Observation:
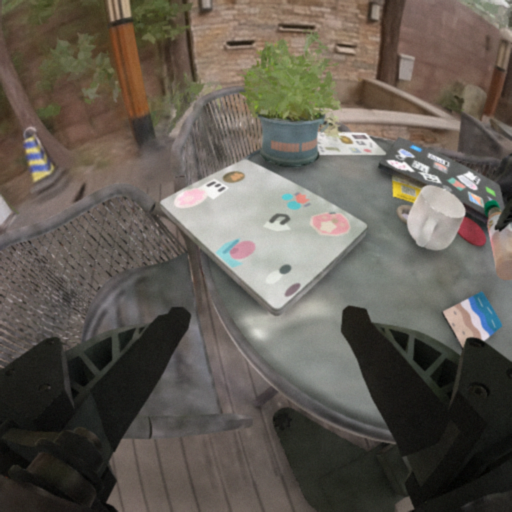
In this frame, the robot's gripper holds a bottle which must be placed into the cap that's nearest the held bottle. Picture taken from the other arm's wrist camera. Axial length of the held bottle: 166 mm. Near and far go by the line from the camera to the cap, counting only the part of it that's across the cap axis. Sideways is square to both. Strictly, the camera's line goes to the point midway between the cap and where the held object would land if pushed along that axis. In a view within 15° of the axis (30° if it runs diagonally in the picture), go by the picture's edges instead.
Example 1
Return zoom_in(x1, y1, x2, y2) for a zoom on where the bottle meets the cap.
zoom_in(412, 170, 512, 270)
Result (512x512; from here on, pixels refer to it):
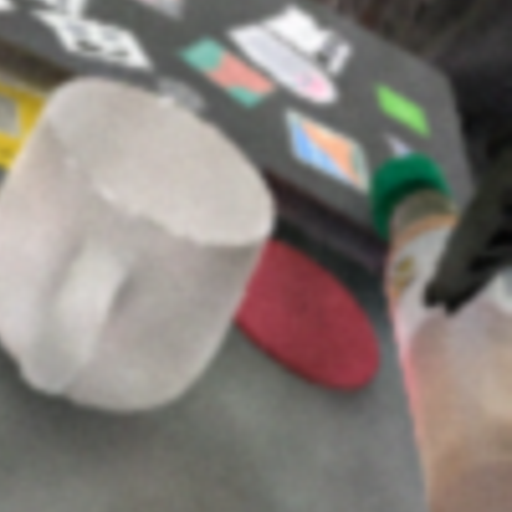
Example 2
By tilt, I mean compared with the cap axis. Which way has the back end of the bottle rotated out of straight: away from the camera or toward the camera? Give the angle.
Toward the camera, 8°
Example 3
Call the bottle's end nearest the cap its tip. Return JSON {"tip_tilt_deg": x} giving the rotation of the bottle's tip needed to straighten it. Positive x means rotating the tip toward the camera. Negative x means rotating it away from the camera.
{"tip_tilt_deg": 8}
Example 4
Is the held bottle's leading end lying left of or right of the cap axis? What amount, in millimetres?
Unclear from this view: somewhere between 2.0 mm left and 9.0 mm right. I'd look again from closer, or from another side.
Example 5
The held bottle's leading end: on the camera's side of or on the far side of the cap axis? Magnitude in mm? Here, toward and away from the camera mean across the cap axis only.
Unclear from this view: somewhere between 9.0 mm to the camera's side and 4.0 mm to the far side. I'd look again from closer, or from another side.
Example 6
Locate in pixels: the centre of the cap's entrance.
(413, 213)
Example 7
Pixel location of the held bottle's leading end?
(426, 224)
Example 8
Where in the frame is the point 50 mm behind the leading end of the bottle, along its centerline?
(448, 297)
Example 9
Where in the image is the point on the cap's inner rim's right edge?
(446, 203)
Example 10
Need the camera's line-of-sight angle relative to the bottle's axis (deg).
37°
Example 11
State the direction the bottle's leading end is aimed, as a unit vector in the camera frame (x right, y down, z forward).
[0.48, -0.69, 0.54]
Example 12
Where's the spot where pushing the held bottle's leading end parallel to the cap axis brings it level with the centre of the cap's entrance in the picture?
(419, 200)
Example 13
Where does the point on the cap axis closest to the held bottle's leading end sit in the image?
(420, 237)
